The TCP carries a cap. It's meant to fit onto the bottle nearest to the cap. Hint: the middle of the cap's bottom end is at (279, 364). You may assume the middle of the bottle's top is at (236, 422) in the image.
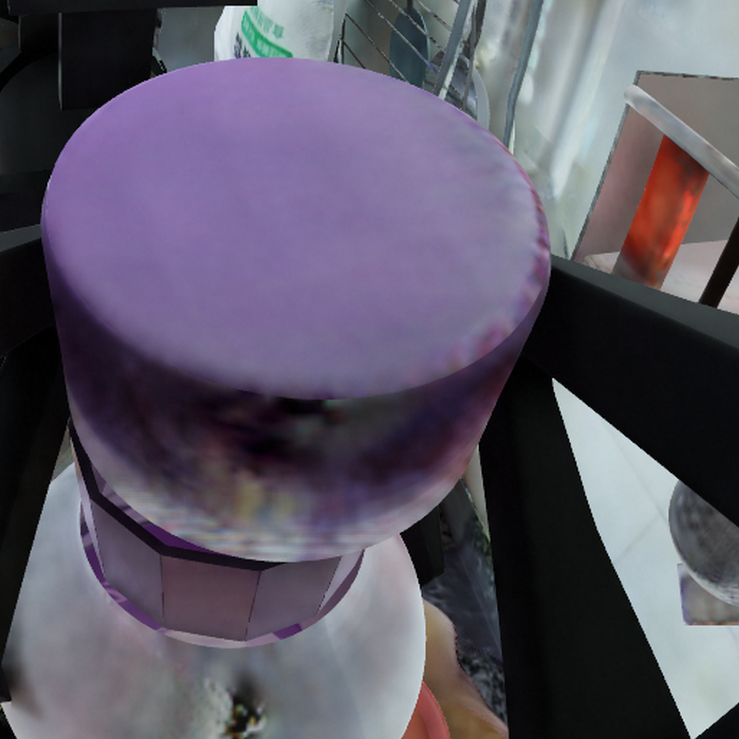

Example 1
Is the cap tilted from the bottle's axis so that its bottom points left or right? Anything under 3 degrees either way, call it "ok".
ok

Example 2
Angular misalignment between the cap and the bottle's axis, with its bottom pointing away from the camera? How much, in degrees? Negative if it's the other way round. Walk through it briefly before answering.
If it were straight, the cap would be seen about 43° from end-on
It's seen about 36° from end-on
Its rear end leans 43 - 36 = 7° closer to the camera, so its bottom points farther from the camera
Answer: 7
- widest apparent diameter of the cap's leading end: 417 px
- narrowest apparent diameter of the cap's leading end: 338 px
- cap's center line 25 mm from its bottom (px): (300, 202)
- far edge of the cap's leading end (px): (295, 223)
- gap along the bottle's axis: 12.3 mm
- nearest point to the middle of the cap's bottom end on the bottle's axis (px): (243, 359)
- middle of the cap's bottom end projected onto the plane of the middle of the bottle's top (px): (268, 427)
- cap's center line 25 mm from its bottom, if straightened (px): (308, 185)
